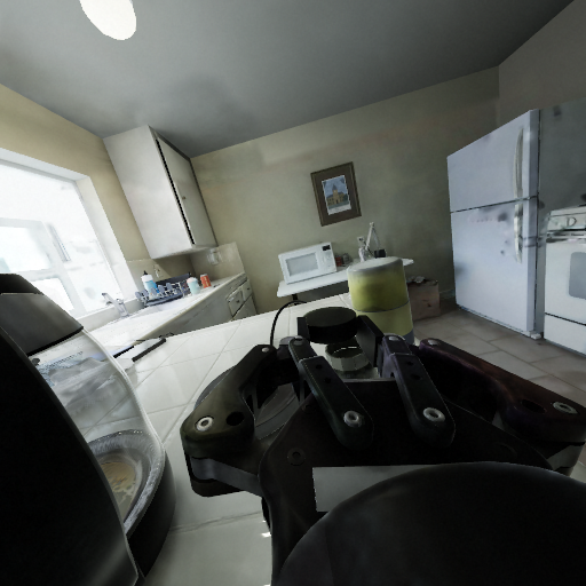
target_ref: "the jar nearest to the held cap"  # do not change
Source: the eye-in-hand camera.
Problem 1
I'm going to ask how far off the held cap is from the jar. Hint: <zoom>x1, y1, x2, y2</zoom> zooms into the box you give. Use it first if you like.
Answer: <zoom>250, 300, 380, 430</zoom>
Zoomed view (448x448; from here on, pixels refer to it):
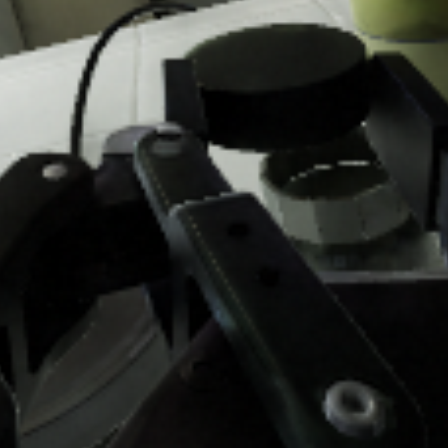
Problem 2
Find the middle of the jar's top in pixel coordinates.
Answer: [333, 159]
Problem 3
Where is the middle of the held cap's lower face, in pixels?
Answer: [276, 109]
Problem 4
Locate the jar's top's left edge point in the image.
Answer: [258, 172]
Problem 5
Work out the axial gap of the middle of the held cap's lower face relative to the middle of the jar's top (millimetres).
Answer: 20.1
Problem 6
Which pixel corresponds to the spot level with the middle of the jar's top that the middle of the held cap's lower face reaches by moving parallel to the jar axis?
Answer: [294, 182]
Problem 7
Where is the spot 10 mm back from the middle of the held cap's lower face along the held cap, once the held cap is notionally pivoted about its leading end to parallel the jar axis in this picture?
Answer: [267, 71]
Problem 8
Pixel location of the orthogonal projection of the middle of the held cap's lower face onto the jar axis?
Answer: [318, 87]
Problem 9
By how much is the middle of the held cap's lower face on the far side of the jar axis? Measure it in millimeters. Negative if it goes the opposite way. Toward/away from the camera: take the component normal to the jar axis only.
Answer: -7.9
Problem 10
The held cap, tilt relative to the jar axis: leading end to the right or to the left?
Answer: left
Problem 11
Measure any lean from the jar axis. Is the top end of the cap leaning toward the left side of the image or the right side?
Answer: Right side
